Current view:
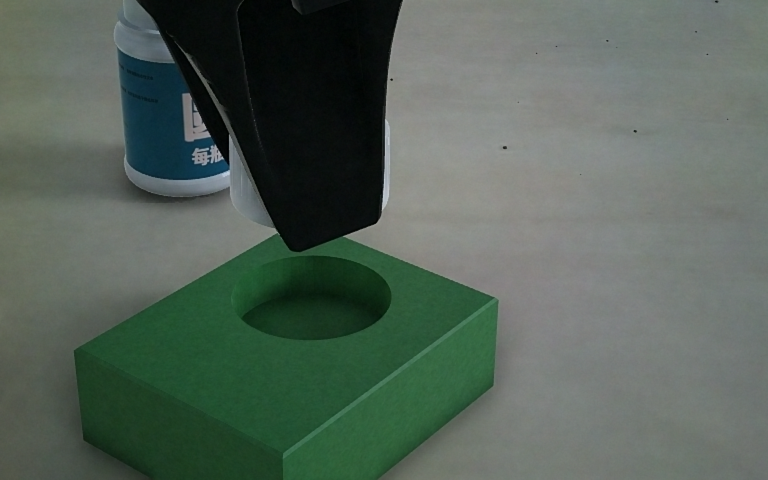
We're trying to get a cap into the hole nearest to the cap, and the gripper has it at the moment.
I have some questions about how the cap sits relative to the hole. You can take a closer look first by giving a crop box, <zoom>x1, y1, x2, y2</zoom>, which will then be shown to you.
<zoom>150, 80, 480, 410</zoom>
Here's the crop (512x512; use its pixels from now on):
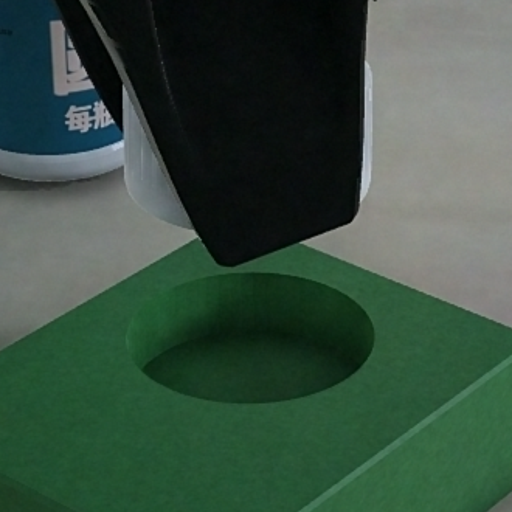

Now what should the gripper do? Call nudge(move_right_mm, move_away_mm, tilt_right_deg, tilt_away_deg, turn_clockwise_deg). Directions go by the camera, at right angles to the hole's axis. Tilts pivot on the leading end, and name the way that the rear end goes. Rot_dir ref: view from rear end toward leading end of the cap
nudge(0.1, 0.4, -1, -2, 0)
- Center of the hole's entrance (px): [250, 334]
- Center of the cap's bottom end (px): [247, 181]
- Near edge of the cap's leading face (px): [248, 237]
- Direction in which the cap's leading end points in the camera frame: [-0.02, 0.89, 0.46]
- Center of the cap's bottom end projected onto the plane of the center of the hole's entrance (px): [250, 336]
